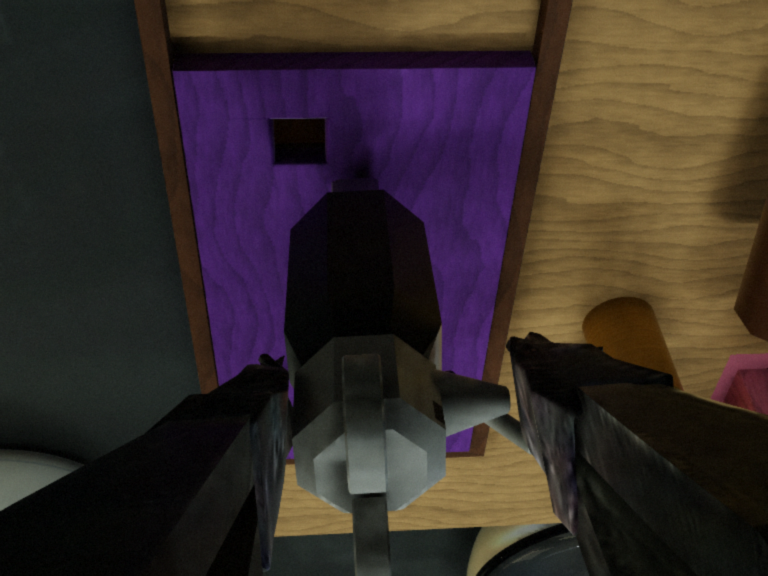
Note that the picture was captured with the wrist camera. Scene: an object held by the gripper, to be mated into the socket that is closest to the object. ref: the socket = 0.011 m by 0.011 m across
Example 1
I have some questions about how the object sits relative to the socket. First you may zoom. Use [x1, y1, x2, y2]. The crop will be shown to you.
[140, 70, 470, 400]
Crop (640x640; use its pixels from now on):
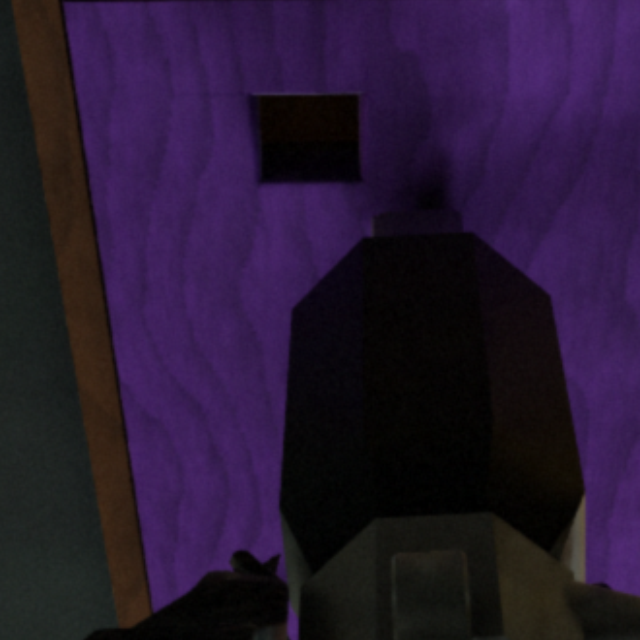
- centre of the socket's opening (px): (308, 141)
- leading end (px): (417, 237)
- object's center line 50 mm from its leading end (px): (432, 494)
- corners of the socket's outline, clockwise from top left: (252, 97), (361, 96), (362, 182), (257, 184)
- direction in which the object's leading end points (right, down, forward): [-0.05, -0.55, 0.83]
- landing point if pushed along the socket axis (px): (416, 218)
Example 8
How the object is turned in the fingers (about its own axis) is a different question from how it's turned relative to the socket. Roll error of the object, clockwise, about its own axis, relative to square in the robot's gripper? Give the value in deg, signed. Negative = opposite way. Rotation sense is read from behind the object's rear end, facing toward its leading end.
1
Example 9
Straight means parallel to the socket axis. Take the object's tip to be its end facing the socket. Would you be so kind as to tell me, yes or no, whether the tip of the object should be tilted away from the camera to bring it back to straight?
No
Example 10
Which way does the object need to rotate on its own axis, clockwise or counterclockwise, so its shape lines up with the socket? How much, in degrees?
clockwise, 3°
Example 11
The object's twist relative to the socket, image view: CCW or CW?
CCW
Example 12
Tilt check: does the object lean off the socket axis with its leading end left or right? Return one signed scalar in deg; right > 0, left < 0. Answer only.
1
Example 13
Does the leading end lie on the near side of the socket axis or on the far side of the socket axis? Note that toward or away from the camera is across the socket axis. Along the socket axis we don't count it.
far side
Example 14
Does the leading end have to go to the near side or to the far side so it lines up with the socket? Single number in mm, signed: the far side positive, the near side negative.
-11.5
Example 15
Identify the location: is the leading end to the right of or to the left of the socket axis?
right
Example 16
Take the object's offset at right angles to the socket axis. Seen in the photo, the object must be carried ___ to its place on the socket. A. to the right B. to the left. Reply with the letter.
B
